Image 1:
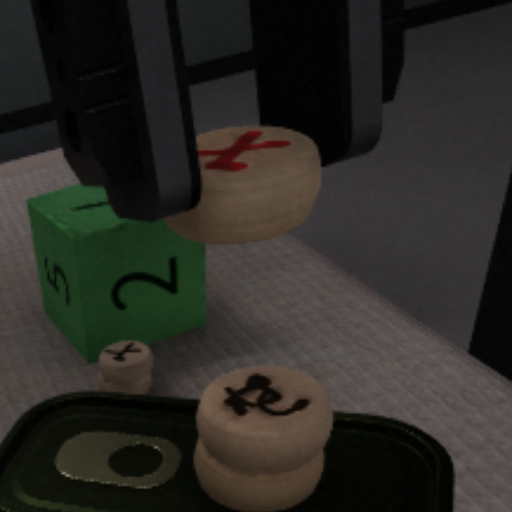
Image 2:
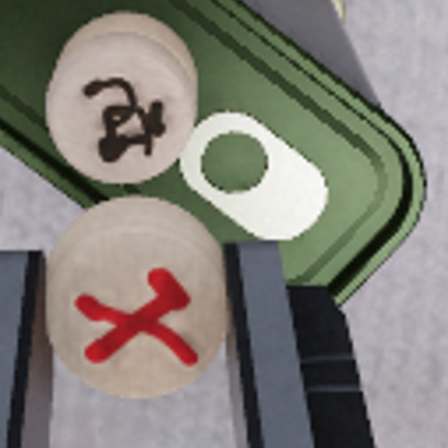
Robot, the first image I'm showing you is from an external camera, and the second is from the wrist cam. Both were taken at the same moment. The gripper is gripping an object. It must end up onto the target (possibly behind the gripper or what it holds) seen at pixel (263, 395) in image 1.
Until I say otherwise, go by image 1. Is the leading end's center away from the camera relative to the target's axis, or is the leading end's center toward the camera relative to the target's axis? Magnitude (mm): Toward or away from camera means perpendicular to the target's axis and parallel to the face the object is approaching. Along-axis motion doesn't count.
3.8 mm away

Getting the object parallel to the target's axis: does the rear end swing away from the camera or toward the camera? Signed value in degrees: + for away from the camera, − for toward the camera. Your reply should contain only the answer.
3.7

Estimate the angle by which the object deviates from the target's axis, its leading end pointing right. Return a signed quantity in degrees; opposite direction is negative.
-1.9

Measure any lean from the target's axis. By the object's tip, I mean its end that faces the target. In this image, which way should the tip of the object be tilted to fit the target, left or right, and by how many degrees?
Right, 1.9 degrees
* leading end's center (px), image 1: (236, 213)
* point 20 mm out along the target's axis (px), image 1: (267, 299)
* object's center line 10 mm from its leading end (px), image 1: (238, 152)
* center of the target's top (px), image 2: (120, 120)
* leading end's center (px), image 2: (136, 275)
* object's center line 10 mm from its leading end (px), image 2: (136, 316)
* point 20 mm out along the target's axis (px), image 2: (117, 183)
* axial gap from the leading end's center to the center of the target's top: 33.9 mm
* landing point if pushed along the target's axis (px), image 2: (137, 154)
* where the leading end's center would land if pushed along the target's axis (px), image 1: (235, 385)

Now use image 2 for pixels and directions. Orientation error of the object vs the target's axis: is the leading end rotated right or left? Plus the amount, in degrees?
0.0°
